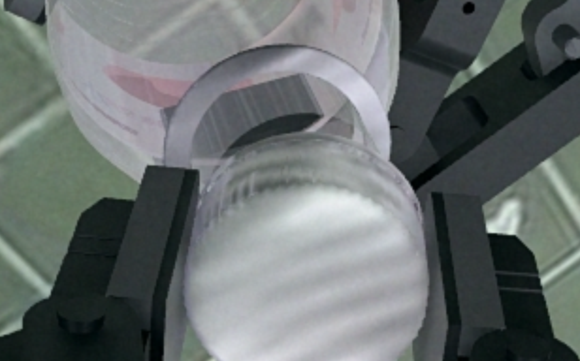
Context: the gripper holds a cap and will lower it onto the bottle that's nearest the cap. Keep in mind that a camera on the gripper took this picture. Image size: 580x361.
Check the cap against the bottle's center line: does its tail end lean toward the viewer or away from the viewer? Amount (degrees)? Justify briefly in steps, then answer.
Leading end at [309, 236]
10 mm back along its center line: [307, 273]
If it were straight, that would be at [324, 273]
The difference has a component of 4.9 px toward the viewer
At about 6.53 px/mm, that's 4.9 / 6.53 = 0.8 mm
Its tail end leans asin(0.8 / 10) = 5° that way, so its leading end points away from the viewer
Answer: toward, 5 deg

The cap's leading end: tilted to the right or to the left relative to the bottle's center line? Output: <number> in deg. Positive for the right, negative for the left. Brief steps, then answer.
Leading end at [309, 236]
10 mm back along its center line: [307, 273]
If it were straight, that would be at [324, 273]
The difference has a component of 15.6 px to the left
At about 7.75 px/mm, that's 15.6 / 7.75 = 2.0 mm
Its tail end leans asin(2.0 / 10) = 12° that way, so its leading end points to the right
Answer: 12

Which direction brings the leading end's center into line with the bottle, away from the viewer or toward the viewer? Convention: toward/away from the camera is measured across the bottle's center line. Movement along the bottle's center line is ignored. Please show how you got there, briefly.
Leading end at [309, 236], bottle at [279, 154]
Gap along the axis ≈ 19.8 mm
Pushed straight on, it lands at [282, 172]
Its miss has a component of 18.0 px away from the viewer
Scale that way ≈ 6.09 px/mm
Offset = 18.0 / 6.09 = 3.0 mm
Answer: toward

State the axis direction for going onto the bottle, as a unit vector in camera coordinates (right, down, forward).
[-0.28, -0.47, 0.84]

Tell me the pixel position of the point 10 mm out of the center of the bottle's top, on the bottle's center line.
[292, 185]

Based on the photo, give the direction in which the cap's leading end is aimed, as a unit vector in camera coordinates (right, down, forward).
[-0.07, -0.48, 0.87]

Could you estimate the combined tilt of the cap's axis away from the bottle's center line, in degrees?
12 deg

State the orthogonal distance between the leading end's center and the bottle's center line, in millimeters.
3.0 mm
